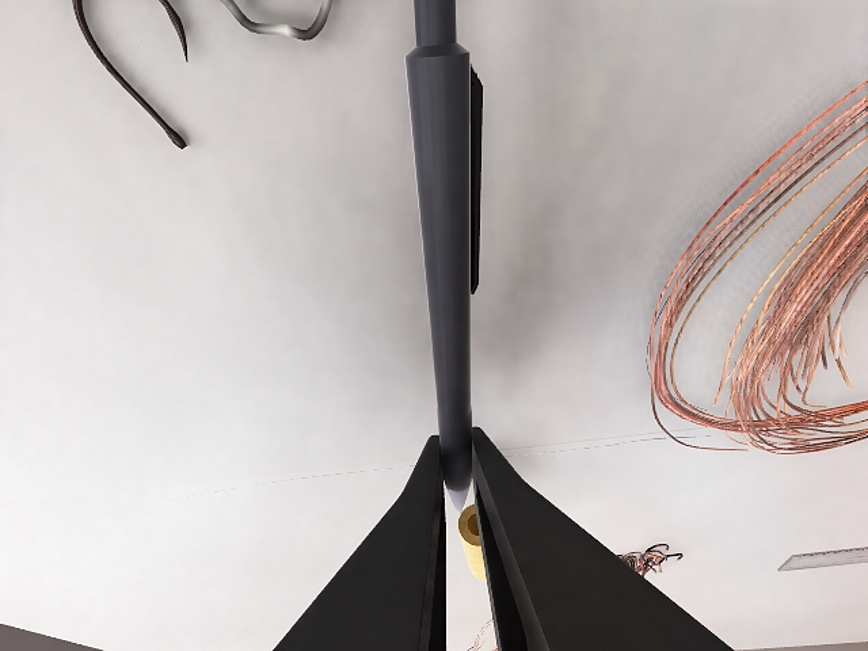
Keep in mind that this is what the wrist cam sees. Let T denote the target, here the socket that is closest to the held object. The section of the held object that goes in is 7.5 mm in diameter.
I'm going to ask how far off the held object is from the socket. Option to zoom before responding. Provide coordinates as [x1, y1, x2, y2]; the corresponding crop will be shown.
[400, 440, 540, 580]
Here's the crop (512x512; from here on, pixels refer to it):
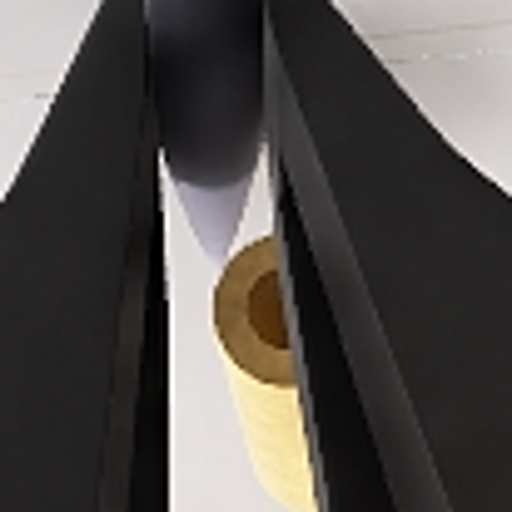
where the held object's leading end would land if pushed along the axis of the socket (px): (232, 328)
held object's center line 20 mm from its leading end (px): (213, 168)
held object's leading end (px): (217, 268)
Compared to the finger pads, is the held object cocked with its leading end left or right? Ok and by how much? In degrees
0°
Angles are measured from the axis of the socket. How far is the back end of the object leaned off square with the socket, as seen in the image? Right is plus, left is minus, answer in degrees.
6°
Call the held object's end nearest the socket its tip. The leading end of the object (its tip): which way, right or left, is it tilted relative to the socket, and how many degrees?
Left, 6°
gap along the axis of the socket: 14.8 mm
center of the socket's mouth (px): (285, 307)
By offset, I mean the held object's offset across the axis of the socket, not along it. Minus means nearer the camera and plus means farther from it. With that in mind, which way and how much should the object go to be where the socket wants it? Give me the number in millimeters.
+0.8 mm
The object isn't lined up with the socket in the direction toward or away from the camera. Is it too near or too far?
Too near
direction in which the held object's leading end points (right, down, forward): [0.06, 0.77, 0.64]
